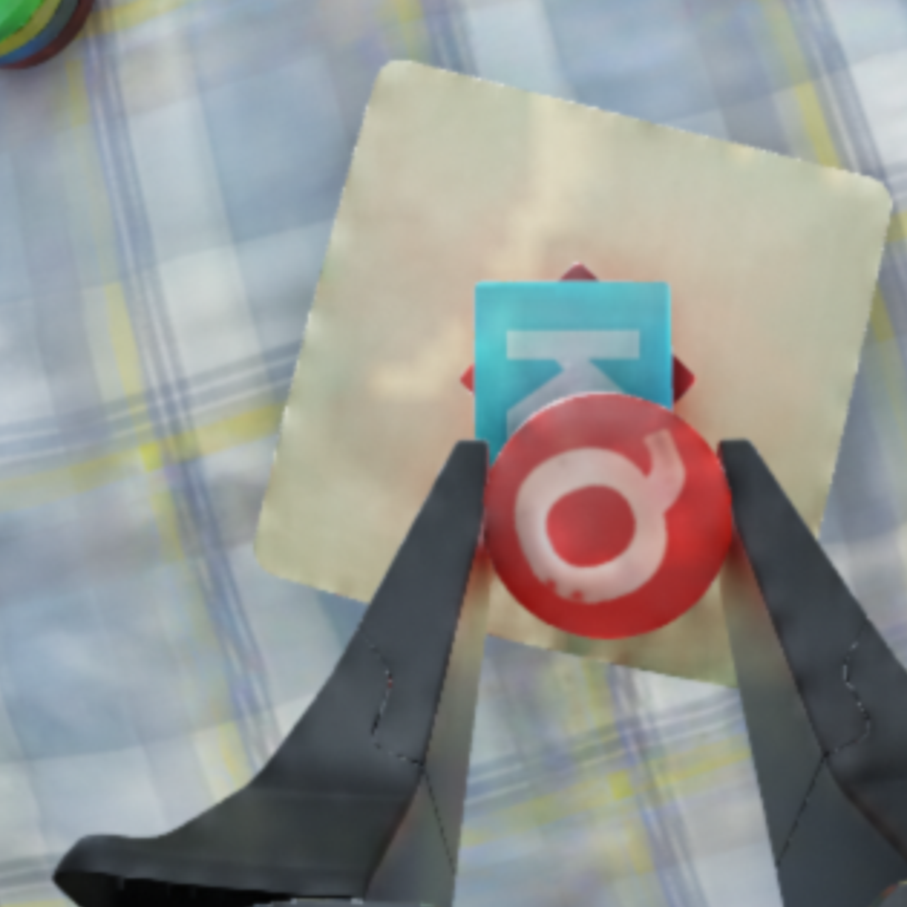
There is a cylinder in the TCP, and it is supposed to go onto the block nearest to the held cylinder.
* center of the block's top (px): (573, 380)
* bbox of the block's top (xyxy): [472, 279, 675, 481]
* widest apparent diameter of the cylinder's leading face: 212 px
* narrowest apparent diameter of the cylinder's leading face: 207 px
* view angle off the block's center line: 0.9°
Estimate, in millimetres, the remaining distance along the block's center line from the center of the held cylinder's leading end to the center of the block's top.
Unclear from nearly end-on: probably 0 to 6 mm. A side view would help.
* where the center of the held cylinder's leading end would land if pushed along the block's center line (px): (599, 495)
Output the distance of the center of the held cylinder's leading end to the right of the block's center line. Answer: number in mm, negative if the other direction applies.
+4
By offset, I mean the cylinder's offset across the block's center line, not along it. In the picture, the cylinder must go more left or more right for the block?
More left
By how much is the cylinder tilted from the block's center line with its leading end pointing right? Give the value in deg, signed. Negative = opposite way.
+0.1
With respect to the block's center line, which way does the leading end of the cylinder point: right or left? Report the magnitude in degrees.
0.1° right
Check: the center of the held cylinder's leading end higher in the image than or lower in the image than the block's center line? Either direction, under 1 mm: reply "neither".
lower
